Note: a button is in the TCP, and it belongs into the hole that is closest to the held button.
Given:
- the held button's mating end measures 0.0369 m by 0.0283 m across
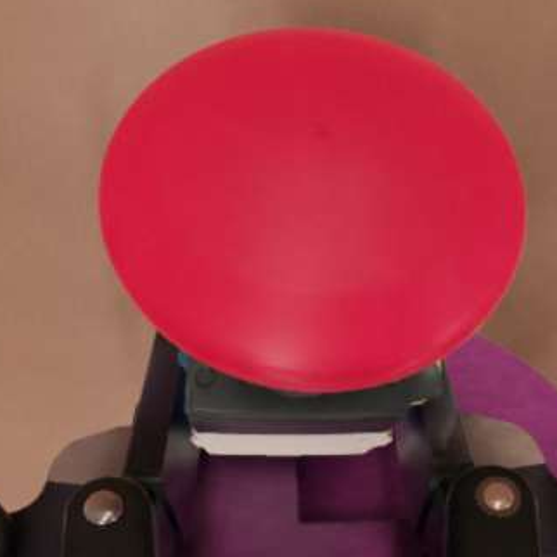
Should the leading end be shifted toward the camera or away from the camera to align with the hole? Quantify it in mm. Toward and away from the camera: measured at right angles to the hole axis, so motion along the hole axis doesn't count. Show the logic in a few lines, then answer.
Leading end at (286, 393), hole at (388, 457)
Gap along the axis ≈ 6.5 mm
Pushed straight in, it lands at (284, 412)
Its miss has a component of 27.8 px away from the camera
Scale that way ≈ 3.52 px/mm
Offset = 27.8 / 3.52 = 7.9 mm
=> toward, 7.9 mm
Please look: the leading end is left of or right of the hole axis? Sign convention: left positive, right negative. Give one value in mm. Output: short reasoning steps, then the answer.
Leading end at (286, 393), hole at (388, 457)
Gap along the axis ≈ 6.5 mm
Pushed straight in, it lands at (284, 412)
Its miss has a component of 110.7 px left
Scale that way ≈ 4.59 px/mm
Offset = 110.7 / 4.59 = 24.1 mm
=> +24.1
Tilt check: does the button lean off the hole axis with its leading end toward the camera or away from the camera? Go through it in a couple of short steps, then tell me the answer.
If it were straight, the button would be seen about 43° from end-on
It's seen about 15° from end-on
Its back end leans 43 - 15 = 28° toward the camera, so its leading end points away from the camera
=> away
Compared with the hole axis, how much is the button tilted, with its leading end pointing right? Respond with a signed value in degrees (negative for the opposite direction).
-5
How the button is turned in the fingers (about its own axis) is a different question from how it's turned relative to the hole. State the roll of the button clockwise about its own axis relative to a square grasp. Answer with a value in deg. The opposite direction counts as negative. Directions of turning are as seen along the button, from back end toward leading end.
+1
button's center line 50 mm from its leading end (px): (300, 293)
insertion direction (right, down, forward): [-0.01, 0.87, 0.49]
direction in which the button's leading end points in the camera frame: [0.02, 0.54, 0.84]
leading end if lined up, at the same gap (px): (394, 439)
